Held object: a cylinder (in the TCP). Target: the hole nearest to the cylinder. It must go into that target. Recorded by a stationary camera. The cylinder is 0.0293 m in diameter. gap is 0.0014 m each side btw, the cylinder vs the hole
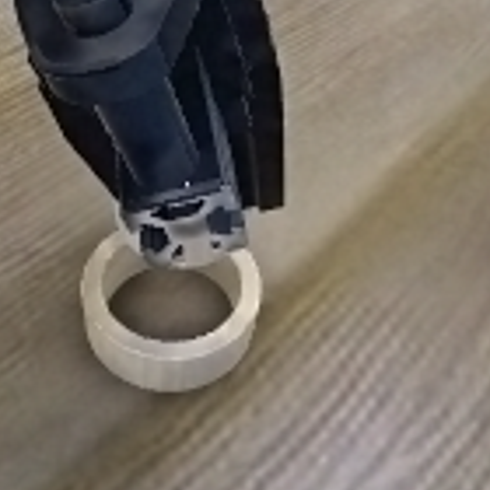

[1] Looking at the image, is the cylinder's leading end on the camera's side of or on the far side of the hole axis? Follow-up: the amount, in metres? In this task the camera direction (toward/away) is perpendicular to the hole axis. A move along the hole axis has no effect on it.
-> far side, 0.0061 m

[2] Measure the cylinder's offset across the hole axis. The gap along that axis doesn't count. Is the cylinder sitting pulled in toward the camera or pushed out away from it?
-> Pushed out away from the camera, 6.1 mm.

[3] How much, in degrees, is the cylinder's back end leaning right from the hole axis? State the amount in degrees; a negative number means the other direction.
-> +1

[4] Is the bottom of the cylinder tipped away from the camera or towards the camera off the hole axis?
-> away

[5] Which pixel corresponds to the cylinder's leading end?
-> (182, 211)

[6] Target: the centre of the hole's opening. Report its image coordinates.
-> (171, 280)

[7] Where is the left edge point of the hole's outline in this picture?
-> (100, 277)

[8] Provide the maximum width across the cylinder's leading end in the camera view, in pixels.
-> 133 px

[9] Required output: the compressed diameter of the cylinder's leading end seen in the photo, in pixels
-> 107 px

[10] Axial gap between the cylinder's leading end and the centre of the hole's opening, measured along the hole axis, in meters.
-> 0.0165 m

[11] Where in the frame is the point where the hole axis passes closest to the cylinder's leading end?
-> (173, 231)

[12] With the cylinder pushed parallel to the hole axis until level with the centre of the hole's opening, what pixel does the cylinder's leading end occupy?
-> (180, 260)

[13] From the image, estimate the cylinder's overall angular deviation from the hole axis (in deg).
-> 7°
